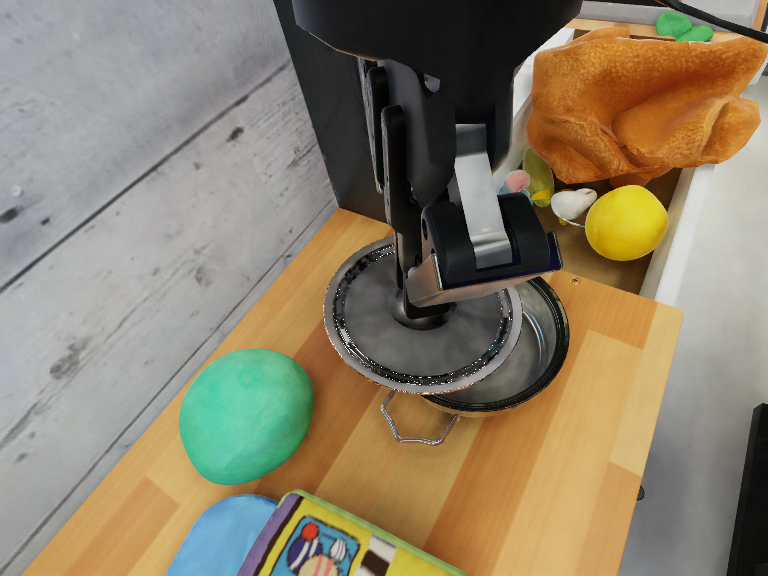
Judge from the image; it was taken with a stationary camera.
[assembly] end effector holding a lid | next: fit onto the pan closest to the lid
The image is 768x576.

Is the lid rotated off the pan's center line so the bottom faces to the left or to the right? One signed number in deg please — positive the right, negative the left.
-6.1
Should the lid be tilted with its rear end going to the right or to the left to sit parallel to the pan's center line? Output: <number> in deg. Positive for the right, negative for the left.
-6.1
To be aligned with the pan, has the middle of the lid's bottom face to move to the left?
no
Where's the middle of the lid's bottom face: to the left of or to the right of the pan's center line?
left
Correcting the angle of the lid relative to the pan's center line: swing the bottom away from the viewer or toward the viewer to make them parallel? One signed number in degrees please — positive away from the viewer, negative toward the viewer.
+2.8
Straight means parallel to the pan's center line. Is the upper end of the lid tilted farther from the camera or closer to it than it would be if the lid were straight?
farther
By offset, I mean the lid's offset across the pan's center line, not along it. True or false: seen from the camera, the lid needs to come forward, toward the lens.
False
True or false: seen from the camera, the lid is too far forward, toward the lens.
True
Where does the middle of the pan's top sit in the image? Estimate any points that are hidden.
(471, 321)
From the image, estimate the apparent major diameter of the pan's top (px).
189 px
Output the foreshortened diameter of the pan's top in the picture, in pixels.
158 px
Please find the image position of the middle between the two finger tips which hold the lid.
(424, 295)
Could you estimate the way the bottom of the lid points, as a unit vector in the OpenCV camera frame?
[0.03, 0.62, 0.78]
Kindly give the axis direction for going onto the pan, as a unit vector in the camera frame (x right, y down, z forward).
[0.14, 0.58, 0.80]
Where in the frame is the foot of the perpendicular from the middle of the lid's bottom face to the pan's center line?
(472, 302)
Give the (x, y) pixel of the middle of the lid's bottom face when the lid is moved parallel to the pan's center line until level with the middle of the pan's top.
(423, 325)
